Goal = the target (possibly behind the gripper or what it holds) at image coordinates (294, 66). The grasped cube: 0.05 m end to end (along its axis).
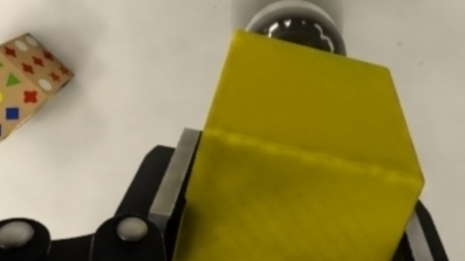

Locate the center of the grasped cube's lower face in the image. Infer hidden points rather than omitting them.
(292, 113)

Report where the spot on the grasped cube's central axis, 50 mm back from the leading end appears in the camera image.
(286, 245)

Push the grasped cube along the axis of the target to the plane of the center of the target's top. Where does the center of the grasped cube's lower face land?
(289, 84)

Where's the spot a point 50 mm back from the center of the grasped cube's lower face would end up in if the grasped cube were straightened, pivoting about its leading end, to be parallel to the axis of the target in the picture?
(300, 198)

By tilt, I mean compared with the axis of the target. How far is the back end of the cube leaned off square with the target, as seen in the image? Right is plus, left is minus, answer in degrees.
-5°

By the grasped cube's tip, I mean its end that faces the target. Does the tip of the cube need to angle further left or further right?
Further left

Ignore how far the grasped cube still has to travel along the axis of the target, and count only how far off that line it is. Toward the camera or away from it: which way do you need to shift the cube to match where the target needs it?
Toward

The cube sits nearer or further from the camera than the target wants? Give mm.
Further, 6.7 mm.

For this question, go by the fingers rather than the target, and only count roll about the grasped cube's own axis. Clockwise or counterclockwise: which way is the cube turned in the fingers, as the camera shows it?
clockwise

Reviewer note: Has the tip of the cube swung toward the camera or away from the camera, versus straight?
The tip has swung 13° toward the camera.
